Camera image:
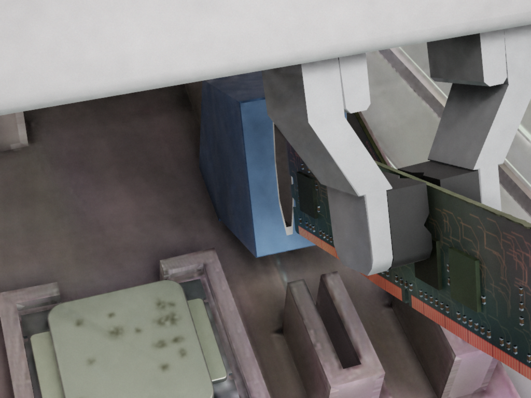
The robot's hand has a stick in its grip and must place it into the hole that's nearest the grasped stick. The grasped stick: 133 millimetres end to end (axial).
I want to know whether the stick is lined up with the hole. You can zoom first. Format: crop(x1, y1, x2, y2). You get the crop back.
crop(240, 60, 510, 330)
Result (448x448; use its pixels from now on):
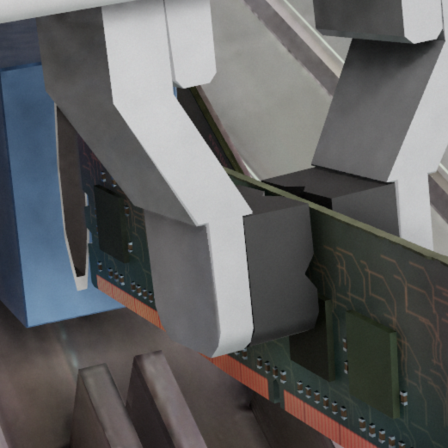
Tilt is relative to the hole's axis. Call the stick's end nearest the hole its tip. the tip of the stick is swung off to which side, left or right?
left
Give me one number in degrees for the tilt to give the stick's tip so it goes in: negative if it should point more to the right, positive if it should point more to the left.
-5.2°
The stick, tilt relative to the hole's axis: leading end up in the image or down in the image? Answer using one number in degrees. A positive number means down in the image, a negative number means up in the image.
1.3
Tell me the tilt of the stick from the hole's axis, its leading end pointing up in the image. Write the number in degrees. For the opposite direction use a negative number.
-1.3
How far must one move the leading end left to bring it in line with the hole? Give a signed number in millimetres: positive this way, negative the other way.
0.5
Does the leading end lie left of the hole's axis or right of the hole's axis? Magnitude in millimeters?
0.5 mm right
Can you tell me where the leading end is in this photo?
(86, 198)
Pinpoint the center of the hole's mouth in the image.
(73, 189)
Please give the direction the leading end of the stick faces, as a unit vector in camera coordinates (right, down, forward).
[-0.39, -0.23, 0.89]
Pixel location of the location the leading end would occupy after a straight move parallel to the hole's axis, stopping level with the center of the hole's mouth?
(76, 190)
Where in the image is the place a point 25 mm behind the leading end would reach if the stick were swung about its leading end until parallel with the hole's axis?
(140, 238)
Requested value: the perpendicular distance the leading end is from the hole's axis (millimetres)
0.6
